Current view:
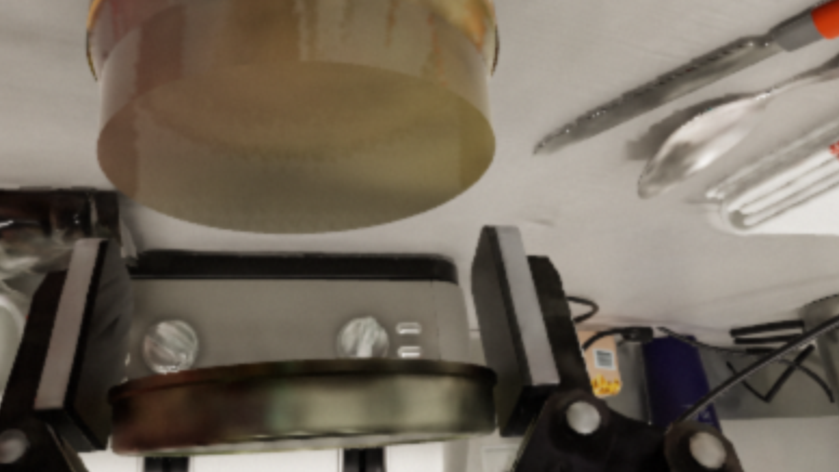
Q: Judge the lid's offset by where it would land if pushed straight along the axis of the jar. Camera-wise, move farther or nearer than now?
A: Nearer
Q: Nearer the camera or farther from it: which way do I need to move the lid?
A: Nearer the camera.
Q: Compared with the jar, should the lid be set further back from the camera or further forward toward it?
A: Further forward
